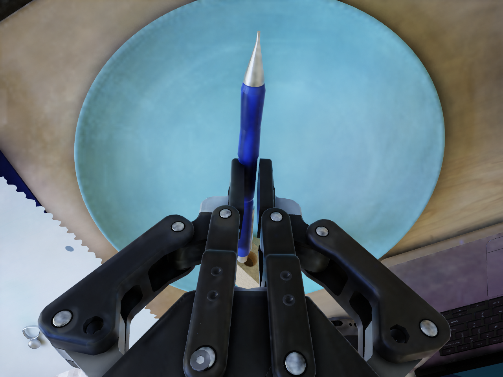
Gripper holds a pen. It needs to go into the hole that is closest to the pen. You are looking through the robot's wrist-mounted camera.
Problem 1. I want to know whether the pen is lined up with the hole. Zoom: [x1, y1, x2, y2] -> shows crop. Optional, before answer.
[190, 210, 290, 310]
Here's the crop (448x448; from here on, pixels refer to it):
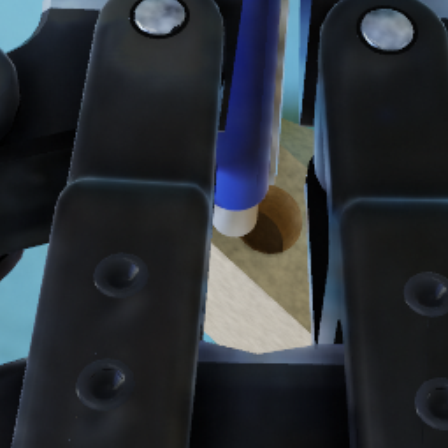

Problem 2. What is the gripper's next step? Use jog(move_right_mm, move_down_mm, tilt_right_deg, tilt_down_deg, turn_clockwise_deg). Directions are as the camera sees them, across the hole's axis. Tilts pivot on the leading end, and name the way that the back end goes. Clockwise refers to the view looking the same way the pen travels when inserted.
jog(8.4, -5.4, 12, 16, 0)

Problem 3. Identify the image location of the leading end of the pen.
[234, 221]

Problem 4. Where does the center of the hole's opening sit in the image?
[267, 218]

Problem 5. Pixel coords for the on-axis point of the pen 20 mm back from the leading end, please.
[239, 136]

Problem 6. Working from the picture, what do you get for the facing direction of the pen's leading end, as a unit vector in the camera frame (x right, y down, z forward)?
[-0.06, 0.75, 0.66]

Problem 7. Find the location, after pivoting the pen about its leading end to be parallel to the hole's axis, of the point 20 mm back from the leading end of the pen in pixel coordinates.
[269, 172]

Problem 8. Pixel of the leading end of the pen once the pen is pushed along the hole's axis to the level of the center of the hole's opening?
[216, 245]
